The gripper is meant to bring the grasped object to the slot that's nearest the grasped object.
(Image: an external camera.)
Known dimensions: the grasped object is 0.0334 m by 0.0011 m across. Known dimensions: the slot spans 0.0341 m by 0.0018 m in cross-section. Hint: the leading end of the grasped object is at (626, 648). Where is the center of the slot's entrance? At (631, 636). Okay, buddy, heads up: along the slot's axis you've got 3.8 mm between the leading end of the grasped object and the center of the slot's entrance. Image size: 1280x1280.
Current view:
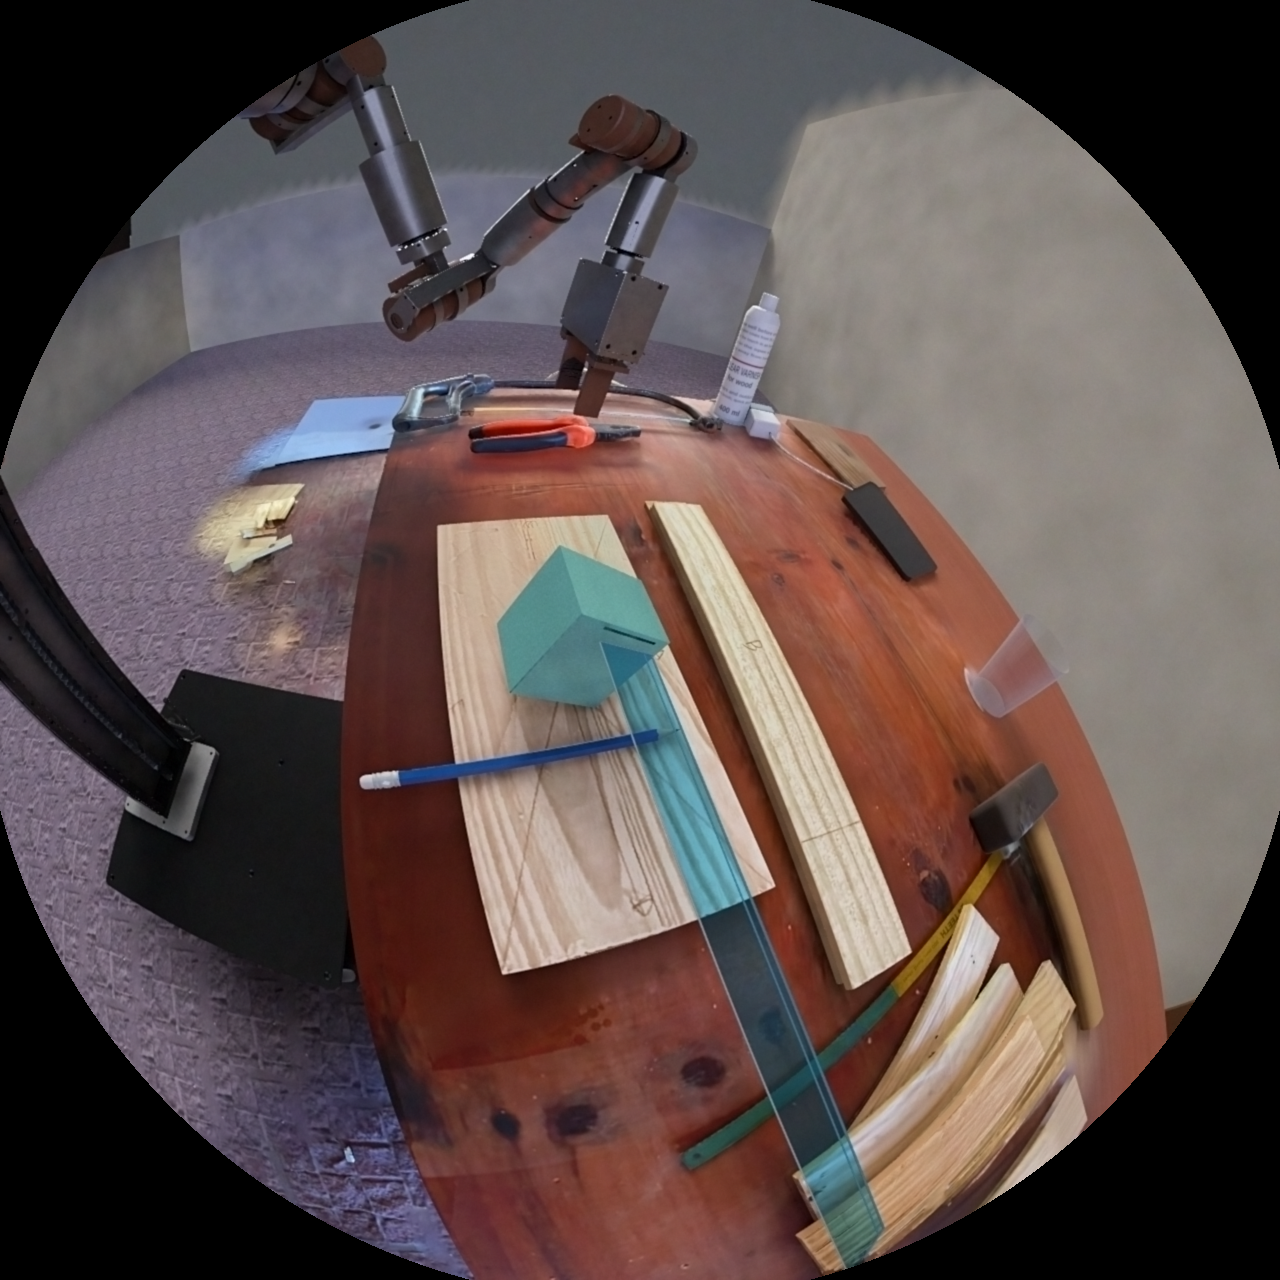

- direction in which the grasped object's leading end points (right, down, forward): [-0.31, -0.77, 0.56]
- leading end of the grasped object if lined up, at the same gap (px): (633, 642)
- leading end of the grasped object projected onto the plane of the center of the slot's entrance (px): (624, 641)
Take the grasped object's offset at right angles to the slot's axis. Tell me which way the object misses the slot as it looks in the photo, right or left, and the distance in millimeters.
Left, 3.9 millimeters
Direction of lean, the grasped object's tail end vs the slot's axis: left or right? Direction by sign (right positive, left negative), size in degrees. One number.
0
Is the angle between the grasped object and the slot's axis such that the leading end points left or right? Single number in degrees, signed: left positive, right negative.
0
